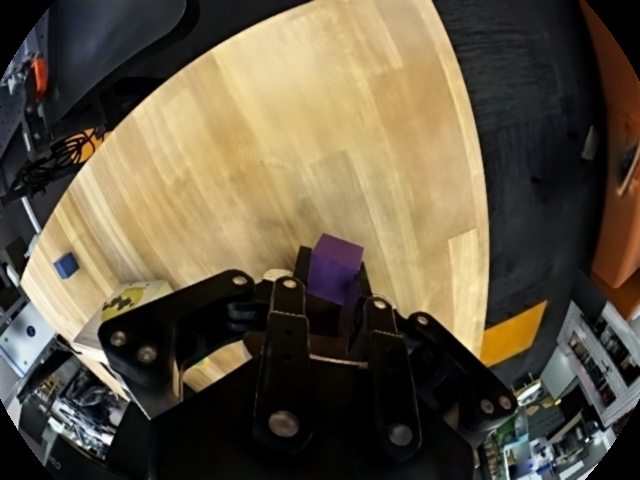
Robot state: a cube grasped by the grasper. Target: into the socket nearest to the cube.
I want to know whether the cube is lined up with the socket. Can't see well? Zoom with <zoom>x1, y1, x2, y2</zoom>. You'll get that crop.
<zoom>270, 230, 400, 360</zoom>
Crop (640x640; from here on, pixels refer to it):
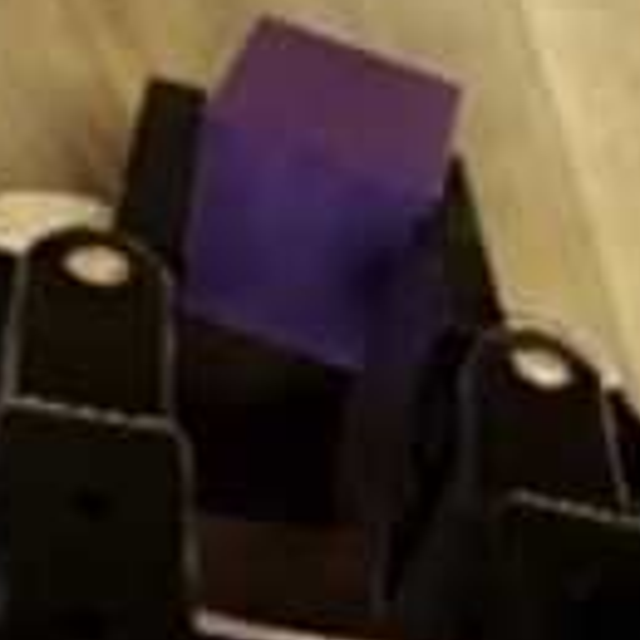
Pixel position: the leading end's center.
(281, 272)
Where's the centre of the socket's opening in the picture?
(243, 429)
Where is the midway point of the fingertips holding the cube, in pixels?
(285, 192)
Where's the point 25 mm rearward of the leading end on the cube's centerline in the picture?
(342, 101)
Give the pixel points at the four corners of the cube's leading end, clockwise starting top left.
(212, 180), (398, 249), (362, 377), (148, 297)
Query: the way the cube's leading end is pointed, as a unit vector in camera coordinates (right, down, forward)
[-0.25, 0.84, 0.48]
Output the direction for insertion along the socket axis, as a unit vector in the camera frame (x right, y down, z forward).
[-0.13, 0.87, 0.48]
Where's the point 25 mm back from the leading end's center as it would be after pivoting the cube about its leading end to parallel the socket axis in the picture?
(314, 95)
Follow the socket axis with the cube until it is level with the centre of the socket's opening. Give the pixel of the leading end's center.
(265, 357)
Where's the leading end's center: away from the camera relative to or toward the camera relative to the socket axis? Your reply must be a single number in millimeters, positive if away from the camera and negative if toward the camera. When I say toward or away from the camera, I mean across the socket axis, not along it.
13.2
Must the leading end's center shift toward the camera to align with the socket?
Yes
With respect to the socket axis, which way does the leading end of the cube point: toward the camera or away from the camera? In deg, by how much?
0°
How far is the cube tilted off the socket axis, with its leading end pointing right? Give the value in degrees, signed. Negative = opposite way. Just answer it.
-7
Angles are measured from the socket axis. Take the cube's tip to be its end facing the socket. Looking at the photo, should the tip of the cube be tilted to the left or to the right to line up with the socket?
To the right.
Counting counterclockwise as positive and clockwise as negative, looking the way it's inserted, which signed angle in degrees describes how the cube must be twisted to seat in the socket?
13°
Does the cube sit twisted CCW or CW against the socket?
It sits twisted 13° CW.
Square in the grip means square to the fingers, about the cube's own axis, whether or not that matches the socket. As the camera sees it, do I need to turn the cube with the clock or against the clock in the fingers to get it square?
against
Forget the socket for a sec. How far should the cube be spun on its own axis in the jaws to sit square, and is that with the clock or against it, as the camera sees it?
12 degrees against the clock
